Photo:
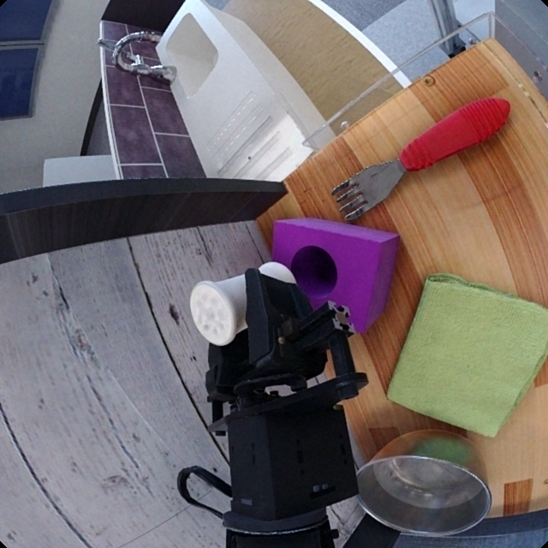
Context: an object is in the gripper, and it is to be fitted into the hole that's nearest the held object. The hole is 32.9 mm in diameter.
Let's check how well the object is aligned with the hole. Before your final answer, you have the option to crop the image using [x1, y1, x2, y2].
[140, 120, 390, 370]
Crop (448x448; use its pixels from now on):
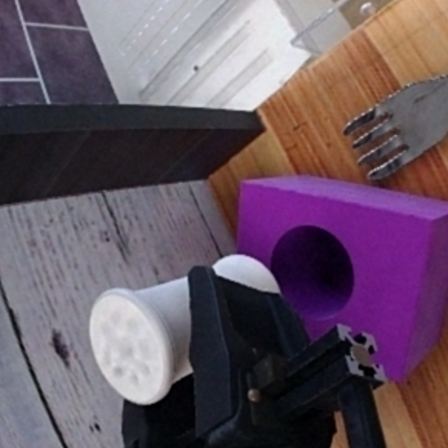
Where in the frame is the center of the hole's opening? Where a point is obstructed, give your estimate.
(310, 273)
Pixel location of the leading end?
(244, 300)
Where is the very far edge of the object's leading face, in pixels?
(213, 312)
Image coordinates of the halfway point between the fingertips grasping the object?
(201, 309)
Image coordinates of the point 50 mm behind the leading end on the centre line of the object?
(125, 348)
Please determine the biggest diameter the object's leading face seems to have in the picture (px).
93 px
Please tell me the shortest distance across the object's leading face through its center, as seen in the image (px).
72 px
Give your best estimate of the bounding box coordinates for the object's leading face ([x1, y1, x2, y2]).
[208, 254, 284, 344]
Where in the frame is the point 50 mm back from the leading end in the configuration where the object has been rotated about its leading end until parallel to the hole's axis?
(119, 349)
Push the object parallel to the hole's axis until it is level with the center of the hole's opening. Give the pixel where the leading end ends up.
(279, 286)
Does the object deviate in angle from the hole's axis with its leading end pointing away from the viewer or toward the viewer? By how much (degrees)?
Away, 4 degrees
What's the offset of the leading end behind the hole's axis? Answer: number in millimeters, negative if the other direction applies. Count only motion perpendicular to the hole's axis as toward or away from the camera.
14.1
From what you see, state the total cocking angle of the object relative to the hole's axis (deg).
4 degrees
